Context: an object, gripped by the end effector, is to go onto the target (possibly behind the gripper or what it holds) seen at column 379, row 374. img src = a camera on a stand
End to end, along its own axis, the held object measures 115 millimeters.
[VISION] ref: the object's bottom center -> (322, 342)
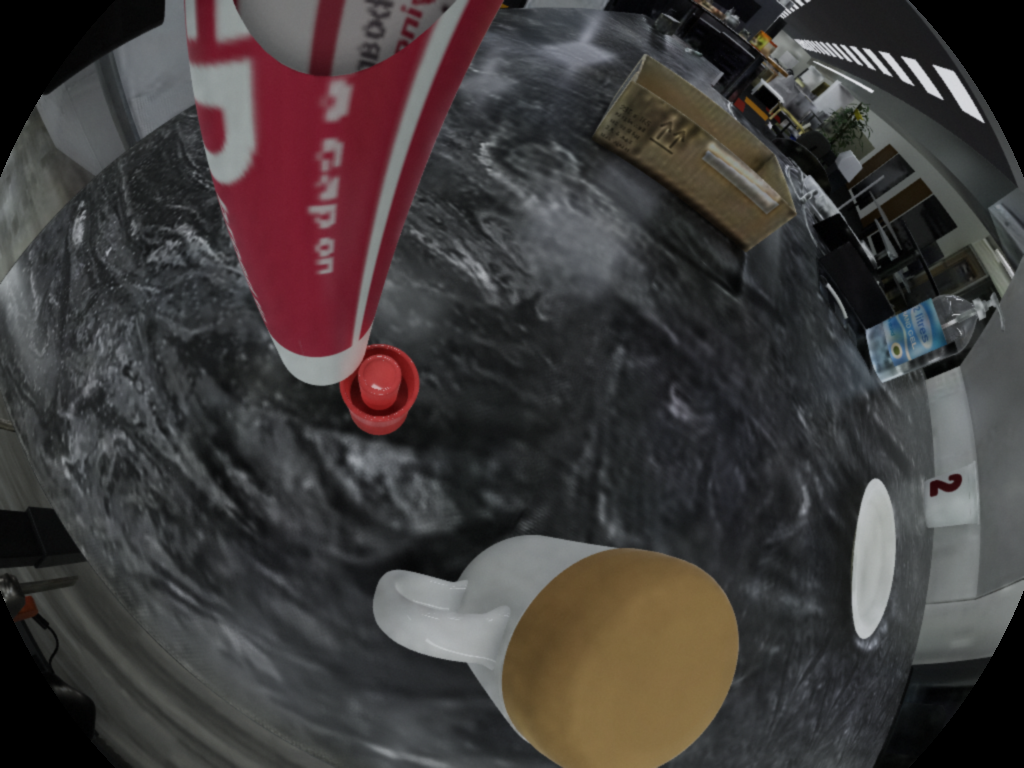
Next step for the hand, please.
Tilt the object's top 4° left and 6° away from the camera, pivoting on its bottom. Shift the object 10.7 mm right and 3.9 mm towards the camera. Then push it straight on.
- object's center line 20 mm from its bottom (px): (319, 296)
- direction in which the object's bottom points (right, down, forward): [-0.43, 0.22, 0.88]
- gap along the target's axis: 12.1 mm
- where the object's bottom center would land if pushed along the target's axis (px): (329, 364)
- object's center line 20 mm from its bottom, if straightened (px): (307, 284)
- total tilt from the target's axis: 7°
